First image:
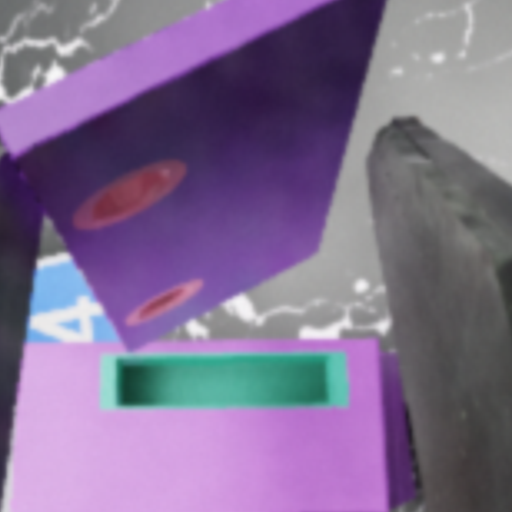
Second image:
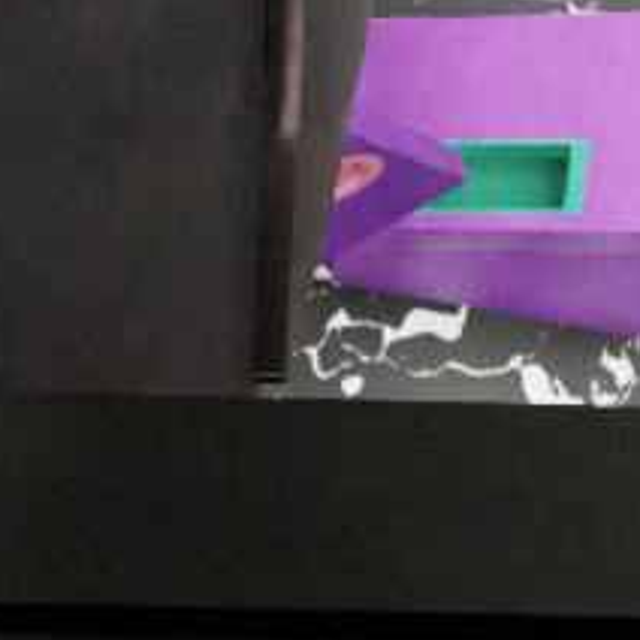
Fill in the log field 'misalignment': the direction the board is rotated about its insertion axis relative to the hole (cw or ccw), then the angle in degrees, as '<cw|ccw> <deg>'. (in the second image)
ccw 28

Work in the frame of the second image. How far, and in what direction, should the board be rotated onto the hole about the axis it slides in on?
28 degrees clockwise

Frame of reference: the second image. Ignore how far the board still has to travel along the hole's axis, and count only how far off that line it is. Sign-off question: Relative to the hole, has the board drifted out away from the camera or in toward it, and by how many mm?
In toward the camera, 5 mm

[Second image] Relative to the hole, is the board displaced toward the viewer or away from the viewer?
Toward the viewer

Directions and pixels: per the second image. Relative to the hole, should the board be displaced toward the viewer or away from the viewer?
Away from the viewer

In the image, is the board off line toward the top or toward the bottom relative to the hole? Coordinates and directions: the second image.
Toward the bottom

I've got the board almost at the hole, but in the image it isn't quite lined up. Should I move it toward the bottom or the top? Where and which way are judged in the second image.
top
